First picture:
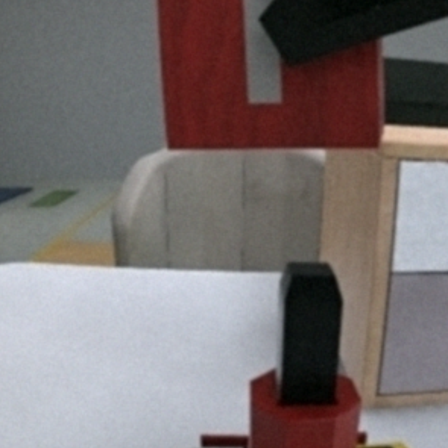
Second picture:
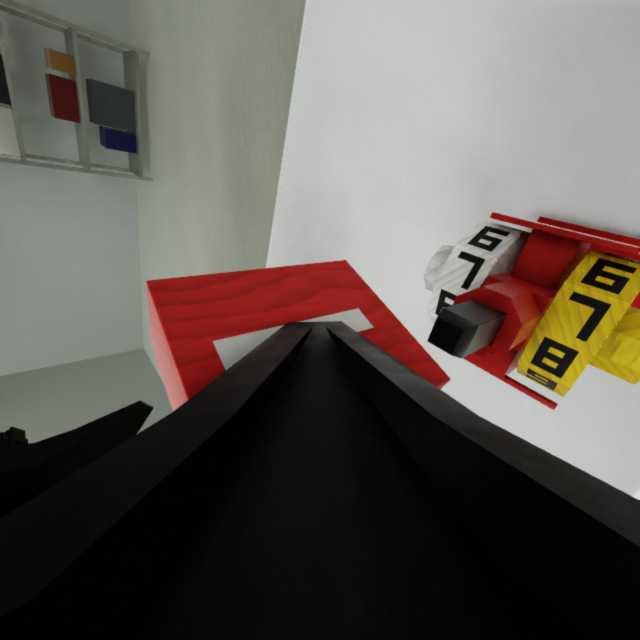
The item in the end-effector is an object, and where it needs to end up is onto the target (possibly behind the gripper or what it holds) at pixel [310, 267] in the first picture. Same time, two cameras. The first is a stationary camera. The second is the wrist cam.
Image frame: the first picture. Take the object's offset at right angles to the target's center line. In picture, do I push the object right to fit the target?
Yes
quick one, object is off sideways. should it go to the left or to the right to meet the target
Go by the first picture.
to the right
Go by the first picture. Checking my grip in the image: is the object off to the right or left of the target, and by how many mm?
Left, 7 mm
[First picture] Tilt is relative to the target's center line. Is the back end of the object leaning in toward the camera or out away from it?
toward
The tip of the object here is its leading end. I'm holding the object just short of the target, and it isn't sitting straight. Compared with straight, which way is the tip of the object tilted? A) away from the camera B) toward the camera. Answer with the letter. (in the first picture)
A
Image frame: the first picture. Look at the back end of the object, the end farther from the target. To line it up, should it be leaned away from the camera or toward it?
Away
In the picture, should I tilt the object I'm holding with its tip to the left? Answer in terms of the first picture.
Yes
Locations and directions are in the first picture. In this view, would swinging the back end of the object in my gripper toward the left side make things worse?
Yes
